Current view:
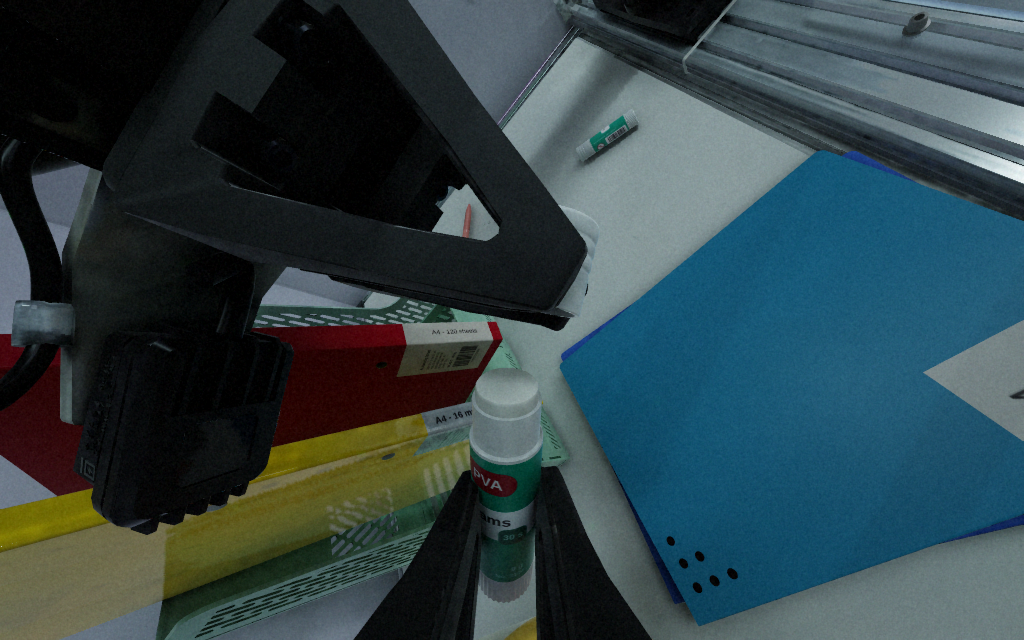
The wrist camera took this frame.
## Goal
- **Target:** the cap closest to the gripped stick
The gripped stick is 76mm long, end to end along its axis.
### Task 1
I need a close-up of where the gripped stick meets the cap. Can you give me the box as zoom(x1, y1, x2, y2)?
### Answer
zoom(280, 170, 750, 640)
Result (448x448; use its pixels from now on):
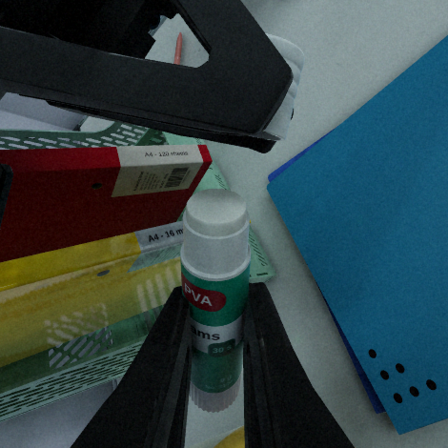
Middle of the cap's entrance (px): (243, 130)
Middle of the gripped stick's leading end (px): (216, 203)
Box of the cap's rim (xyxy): [207, 120, 281, 140]
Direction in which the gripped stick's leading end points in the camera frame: [0.02, -0.92, -0.40]
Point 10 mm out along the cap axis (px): (233, 172)
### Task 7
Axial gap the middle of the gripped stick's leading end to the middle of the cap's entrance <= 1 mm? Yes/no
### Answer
No
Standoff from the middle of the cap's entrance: 19.0 mm
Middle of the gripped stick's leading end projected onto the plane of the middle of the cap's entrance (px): (234, 131)
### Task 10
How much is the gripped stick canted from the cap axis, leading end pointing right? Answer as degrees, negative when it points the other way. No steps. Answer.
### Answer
-10
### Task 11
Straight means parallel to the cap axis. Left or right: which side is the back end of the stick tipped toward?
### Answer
Right
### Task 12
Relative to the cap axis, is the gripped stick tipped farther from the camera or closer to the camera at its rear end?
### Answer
Farther
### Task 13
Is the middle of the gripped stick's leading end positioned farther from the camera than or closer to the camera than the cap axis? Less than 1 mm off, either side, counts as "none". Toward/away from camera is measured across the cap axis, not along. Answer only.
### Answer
Farther
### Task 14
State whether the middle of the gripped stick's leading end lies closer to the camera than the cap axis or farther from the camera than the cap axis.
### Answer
Farther
